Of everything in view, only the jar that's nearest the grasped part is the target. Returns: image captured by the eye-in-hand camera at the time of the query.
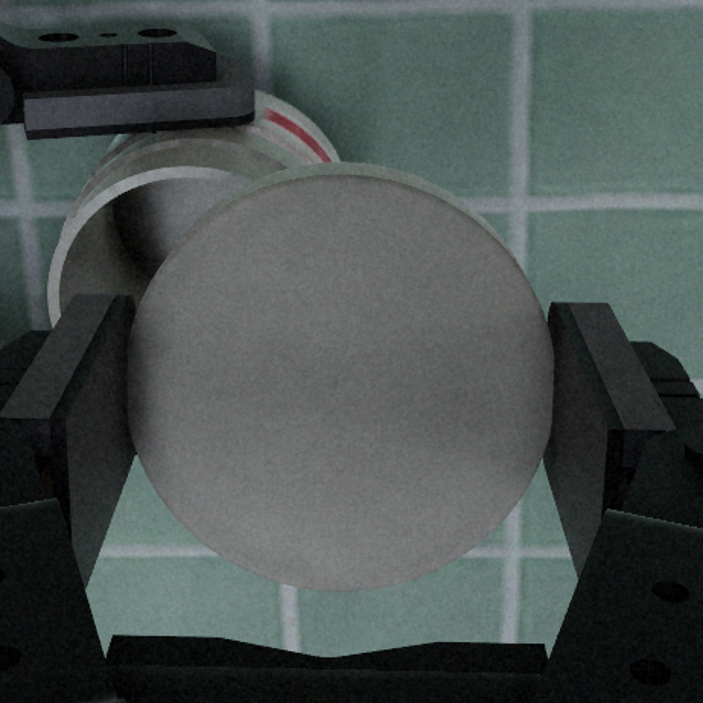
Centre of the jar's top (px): (193, 305)
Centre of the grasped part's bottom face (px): (340, 362)
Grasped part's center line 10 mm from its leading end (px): (339, 386)
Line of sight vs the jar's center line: 26°
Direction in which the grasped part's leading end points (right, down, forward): [0.01, -0.15, 0.99]
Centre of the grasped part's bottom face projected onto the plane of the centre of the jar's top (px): (345, 269)

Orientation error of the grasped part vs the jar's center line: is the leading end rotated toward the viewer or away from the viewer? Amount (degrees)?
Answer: 11° away

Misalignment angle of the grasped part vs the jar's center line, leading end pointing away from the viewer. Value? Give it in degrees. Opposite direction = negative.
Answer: 11

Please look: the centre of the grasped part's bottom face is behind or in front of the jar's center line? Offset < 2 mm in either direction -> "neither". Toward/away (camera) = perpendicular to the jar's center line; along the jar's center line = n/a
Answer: In front

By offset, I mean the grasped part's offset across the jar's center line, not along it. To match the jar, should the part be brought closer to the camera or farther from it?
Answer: Farther
